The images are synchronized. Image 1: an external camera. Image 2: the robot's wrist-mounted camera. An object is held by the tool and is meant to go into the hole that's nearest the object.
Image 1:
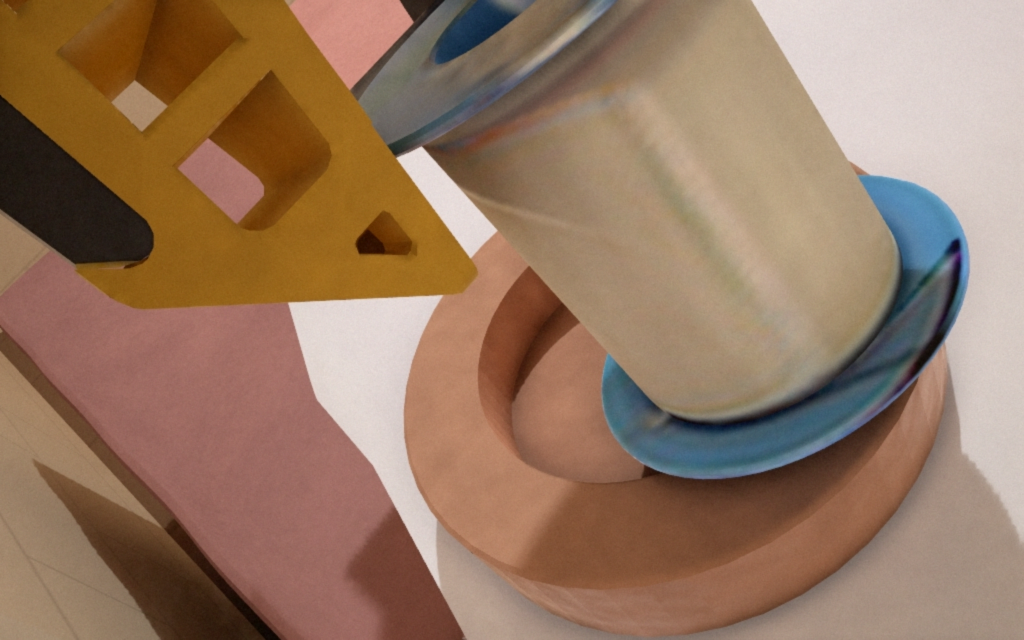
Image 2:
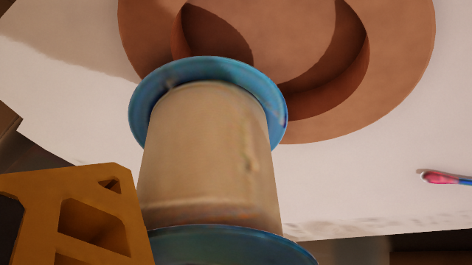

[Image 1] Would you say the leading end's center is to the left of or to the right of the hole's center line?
right
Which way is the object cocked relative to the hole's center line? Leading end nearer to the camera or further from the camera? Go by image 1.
nearer
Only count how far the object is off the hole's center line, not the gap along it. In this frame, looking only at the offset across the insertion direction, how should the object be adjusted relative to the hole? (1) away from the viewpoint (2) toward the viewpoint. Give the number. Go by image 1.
1
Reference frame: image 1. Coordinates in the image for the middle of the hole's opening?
[631, 323]
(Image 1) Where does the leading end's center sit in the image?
[765, 317]
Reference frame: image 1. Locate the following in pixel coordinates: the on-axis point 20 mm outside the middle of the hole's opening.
[585, 247]
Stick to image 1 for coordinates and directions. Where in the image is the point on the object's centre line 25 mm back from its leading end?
[671, 192]
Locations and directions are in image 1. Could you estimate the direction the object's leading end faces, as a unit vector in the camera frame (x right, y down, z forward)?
[0.62, 0.64, 0.45]
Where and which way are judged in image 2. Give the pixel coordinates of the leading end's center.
[209, 122]
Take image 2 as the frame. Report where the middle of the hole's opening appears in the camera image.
[266, 63]
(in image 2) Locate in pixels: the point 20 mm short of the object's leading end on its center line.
[208, 166]
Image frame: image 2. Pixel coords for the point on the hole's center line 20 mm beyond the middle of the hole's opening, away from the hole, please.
[258, 113]
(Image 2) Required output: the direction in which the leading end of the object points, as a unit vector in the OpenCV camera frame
[-0.04, -0.70, 0.71]
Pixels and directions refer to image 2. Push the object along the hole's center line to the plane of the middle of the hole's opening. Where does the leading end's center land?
[214, 100]
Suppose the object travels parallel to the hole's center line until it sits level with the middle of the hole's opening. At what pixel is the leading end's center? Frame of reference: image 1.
[782, 357]
